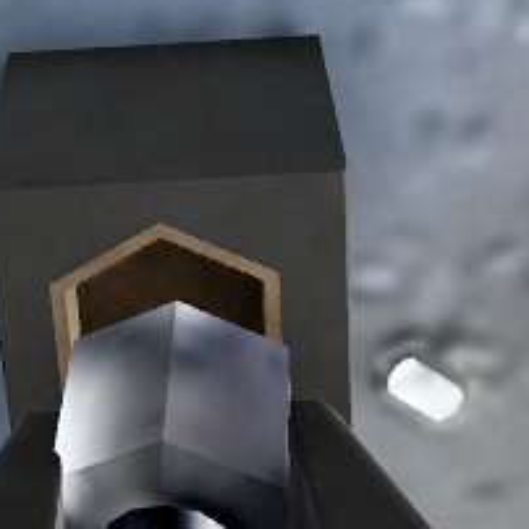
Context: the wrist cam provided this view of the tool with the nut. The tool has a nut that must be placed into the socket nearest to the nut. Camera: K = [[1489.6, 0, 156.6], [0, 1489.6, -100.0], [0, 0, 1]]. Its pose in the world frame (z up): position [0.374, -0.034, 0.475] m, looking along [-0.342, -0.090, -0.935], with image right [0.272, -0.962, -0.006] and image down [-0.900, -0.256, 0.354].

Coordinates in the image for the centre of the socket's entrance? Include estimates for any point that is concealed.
[168, 333]
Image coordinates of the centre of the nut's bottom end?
[183, 384]
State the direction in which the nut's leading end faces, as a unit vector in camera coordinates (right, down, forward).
[0.09, -0.55, 0.83]
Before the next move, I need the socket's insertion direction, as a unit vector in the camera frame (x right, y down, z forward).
[0.01, -0.35, 0.94]
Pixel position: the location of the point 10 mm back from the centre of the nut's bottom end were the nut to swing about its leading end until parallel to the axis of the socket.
[184, 488]
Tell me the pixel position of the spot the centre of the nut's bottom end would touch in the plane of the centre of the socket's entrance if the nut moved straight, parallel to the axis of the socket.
[181, 250]
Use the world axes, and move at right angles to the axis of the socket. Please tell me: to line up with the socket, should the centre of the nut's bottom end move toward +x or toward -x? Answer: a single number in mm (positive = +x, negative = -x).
-7.9
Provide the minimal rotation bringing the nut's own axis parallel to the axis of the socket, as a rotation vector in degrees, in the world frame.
[1, 14, 0]
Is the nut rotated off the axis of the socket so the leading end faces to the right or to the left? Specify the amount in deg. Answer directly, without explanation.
Right, 5°
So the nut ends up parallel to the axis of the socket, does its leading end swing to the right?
No
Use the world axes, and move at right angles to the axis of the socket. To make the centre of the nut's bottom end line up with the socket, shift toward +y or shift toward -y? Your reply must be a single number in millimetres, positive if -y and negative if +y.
+1.2
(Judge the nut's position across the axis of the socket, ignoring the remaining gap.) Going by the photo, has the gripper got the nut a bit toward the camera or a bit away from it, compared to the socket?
A bit toward the camera, 7.9 mm.
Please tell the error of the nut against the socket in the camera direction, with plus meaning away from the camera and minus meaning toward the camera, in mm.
-7.9 mm
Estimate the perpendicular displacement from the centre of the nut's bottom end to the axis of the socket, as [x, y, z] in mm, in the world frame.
[-7.9, -1.2, 0.0]
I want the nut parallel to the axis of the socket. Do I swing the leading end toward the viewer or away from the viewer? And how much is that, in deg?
Away, 13°
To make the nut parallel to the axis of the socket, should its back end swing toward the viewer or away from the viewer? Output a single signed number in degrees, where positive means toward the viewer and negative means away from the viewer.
+13
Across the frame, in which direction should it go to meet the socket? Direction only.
left
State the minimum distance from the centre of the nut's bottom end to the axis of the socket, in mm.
8.0 mm
